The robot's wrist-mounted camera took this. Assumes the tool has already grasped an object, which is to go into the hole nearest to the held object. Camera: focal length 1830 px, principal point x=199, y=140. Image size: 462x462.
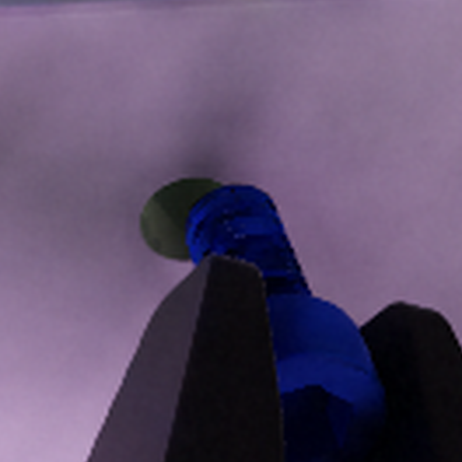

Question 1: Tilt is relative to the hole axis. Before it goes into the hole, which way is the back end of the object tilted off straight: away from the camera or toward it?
The back end is tilted 2° toward the camera.
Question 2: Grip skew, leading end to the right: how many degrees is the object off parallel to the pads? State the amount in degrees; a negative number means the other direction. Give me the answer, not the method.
+3
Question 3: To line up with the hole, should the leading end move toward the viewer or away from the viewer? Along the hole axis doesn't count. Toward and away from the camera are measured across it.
away
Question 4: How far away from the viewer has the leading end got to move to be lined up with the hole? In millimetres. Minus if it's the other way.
+2.7
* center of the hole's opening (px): x=191, y=220
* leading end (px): x=230, y=221
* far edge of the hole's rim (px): x=201, y=259
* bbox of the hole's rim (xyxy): [142, 178, 240, 261]
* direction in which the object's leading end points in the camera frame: [-0.16, -0.50, 0.85]
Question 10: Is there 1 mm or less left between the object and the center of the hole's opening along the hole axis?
no
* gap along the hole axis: 5.1 mm
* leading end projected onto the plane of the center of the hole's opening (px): x=221, y=188
